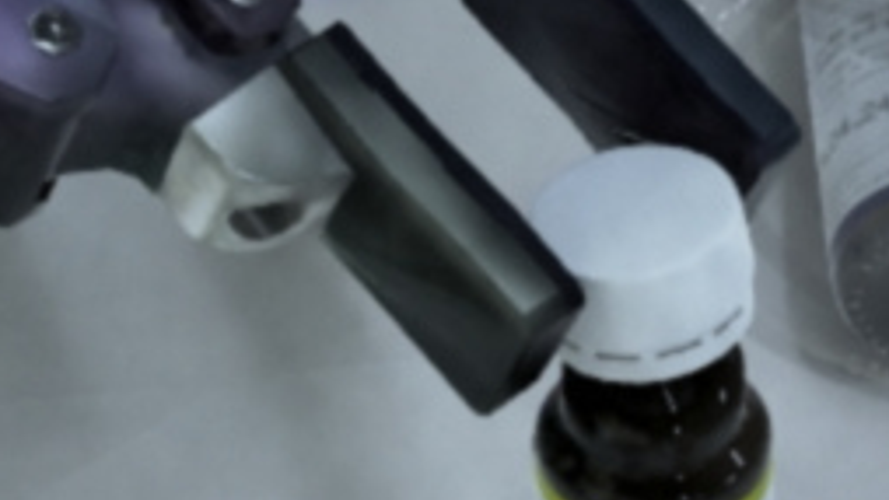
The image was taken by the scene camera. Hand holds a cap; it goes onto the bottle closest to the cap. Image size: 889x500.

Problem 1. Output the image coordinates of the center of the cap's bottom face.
(650, 316)
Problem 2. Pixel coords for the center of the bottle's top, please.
(652, 364)
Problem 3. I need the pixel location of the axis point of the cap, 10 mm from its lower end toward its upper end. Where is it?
(636, 237)
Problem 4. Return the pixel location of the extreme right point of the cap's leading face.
(754, 304)
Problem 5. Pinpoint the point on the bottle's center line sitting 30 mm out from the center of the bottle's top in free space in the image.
(652, 141)
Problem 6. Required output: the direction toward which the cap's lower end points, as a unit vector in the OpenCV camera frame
[0.14, 0.78, 0.60]
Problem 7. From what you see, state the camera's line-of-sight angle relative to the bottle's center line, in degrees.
46
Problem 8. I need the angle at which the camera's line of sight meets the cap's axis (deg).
51
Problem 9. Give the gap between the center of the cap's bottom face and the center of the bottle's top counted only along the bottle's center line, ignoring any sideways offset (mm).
6.6
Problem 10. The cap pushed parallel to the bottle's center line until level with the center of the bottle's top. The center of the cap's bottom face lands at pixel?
(650, 364)
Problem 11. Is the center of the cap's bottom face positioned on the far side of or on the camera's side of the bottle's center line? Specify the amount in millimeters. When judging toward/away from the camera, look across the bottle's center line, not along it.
0.1 mm to the far side
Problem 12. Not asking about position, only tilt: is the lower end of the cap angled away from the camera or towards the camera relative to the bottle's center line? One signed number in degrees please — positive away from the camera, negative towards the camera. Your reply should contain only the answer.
-4
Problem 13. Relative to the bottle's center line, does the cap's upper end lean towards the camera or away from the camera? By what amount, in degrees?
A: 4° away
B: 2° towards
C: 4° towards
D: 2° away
A
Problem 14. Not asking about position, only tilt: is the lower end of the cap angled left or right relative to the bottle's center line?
Right
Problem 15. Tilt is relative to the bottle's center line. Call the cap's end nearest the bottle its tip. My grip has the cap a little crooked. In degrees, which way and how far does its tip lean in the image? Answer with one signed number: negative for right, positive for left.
-8°
